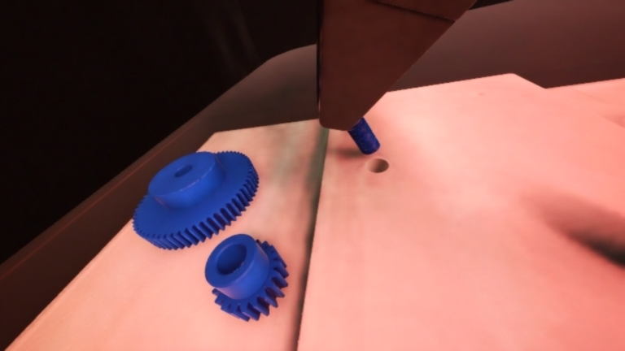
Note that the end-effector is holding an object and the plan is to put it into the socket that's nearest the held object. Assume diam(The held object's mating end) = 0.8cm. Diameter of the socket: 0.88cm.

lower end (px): [370, 148]
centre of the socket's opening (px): [376, 165]
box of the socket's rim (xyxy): [365, 158, 388, 172]
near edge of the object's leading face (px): [371, 154]
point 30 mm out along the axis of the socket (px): [378, 91]
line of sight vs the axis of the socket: 50°
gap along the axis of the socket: 0.36 cm
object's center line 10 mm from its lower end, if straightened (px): [370, 127]
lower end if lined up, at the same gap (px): [377, 158]
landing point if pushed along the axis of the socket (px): [371, 154]
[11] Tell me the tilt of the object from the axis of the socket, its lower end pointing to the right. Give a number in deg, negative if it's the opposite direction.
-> 24
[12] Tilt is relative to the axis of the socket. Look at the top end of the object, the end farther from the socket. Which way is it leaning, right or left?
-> Left
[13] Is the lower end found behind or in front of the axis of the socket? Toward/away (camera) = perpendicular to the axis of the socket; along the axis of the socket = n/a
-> behind
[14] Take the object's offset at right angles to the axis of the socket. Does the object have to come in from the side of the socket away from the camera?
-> Yes
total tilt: 25°
